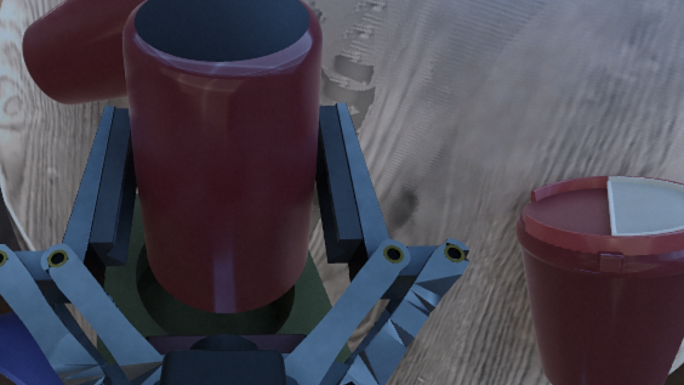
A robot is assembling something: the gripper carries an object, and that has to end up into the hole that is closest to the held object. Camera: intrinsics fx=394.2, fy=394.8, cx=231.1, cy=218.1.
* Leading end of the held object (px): [227, 238]
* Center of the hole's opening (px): [218, 273]
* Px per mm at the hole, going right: 1.8
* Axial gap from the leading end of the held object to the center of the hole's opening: 21.4 mm
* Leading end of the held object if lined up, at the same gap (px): [226, 250]
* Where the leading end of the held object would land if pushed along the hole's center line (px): [219, 261]
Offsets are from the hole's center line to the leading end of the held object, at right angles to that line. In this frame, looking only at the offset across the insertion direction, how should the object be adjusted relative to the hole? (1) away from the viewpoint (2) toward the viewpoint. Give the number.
2
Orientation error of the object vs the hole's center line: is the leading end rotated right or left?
Right
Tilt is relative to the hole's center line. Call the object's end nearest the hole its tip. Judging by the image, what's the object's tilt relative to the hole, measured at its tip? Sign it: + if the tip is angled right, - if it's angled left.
12°
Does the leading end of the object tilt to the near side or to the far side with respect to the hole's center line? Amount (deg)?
Far side, 6 deg
